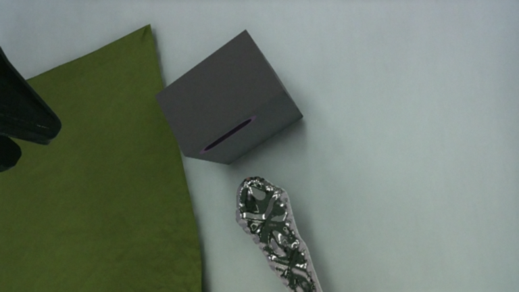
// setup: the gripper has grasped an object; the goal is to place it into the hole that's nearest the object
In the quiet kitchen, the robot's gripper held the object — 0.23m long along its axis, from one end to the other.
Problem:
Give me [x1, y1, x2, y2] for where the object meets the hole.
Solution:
[110, 62, 340, 292]
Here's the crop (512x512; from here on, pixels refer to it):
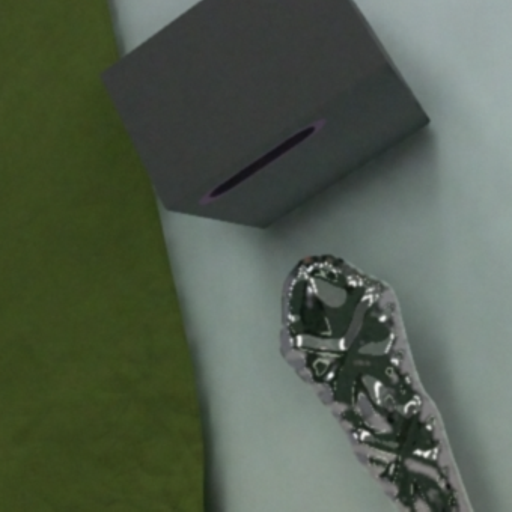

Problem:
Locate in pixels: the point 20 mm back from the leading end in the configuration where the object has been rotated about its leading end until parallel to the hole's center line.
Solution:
(350, 350)

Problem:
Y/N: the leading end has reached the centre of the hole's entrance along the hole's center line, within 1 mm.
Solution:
No

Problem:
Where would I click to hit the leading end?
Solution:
(301, 260)

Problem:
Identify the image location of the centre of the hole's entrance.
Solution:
(261, 162)

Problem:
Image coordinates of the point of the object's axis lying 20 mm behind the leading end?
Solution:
(352, 349)

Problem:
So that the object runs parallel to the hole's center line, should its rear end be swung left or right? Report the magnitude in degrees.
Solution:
1° left

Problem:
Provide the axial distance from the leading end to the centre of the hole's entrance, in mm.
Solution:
22

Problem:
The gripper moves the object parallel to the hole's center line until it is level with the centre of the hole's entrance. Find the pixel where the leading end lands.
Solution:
(252, 168)

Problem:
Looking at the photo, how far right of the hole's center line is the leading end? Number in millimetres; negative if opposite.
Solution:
-2

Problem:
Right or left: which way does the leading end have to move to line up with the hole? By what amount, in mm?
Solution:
2 mm right

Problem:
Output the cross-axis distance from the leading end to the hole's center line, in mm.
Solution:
2
